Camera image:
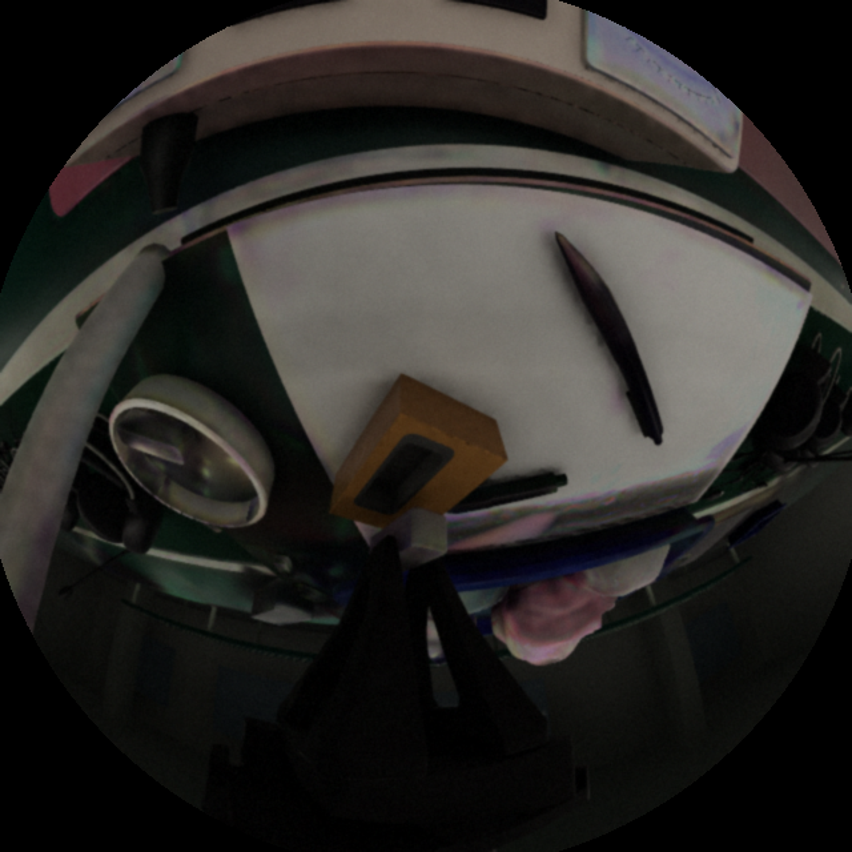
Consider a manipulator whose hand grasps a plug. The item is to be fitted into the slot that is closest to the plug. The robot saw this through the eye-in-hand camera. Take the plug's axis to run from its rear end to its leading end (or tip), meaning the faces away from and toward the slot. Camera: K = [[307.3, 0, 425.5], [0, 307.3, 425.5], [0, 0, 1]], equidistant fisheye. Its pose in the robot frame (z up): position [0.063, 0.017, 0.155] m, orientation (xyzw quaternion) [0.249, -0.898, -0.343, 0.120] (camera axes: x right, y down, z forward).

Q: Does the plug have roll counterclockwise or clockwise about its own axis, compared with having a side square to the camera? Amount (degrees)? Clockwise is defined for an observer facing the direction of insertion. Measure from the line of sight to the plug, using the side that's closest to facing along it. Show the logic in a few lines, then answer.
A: Across its leading end, its midline runs from (389, 520) to (420, 529)
Square to the camera, that would run from (387, 524) to (423, 526)
So it's rolled about 28° clockwise
So: 28 degrees clockwise

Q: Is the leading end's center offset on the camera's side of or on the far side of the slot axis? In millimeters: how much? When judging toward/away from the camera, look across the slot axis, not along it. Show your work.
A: Leading end at (405, 525), slot at (398, 481)
Gap along the axis ≈ 8.3 mm
Pushed straight in, it lands at (405, 507)
Its miss has a component of 26.3 px away from the camera
Scale that way ≈ 1.46 px/mm
Offset = 26.3 / 1.46 = 18.0 mm
So: 18.0 mm to the far side

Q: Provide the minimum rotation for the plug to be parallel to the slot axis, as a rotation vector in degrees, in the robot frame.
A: [6, 0, 0]

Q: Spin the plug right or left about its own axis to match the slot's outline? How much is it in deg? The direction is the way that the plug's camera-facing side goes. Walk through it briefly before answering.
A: Across its leading end, its midline runs from (389, 520) to (420, 529)
Matched to the slot, that would run from (389, 520) to (420, 529)
So it's rolled about 0°
So: 0 degrees

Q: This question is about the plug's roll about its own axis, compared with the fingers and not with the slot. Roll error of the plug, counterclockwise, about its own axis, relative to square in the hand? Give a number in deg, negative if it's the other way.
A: -1

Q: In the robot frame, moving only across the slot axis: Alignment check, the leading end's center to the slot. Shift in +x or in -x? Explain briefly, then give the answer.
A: Move right ≈ -2.5 mm, along [-0.88, -0.48, 0.00]
Move away from the camera ≈ -18.0 mm, along [-0.48, 0.88, 0.00]
x: -2.5 × -0.88 + -18.0 × -0.48 = 10.8 mm
So: +x

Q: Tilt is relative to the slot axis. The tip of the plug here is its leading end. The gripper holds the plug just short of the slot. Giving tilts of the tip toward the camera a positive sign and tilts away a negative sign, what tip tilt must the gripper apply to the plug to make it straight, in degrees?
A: -5°

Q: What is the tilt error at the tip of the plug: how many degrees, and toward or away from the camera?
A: 5° toward the camera

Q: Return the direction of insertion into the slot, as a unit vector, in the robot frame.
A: [0.00, 0.00, -1.00]

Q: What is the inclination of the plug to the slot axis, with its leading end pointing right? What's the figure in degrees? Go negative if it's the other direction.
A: 3

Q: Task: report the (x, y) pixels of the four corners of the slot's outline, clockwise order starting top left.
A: (406, 440), (447, 457), (393, 511), (358, 500)

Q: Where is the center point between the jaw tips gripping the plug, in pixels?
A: (404, 548)

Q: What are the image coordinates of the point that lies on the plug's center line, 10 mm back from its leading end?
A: (404, 548)

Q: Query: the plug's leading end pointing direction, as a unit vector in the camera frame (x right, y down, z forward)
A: [0.02, -0.74, 0.67]
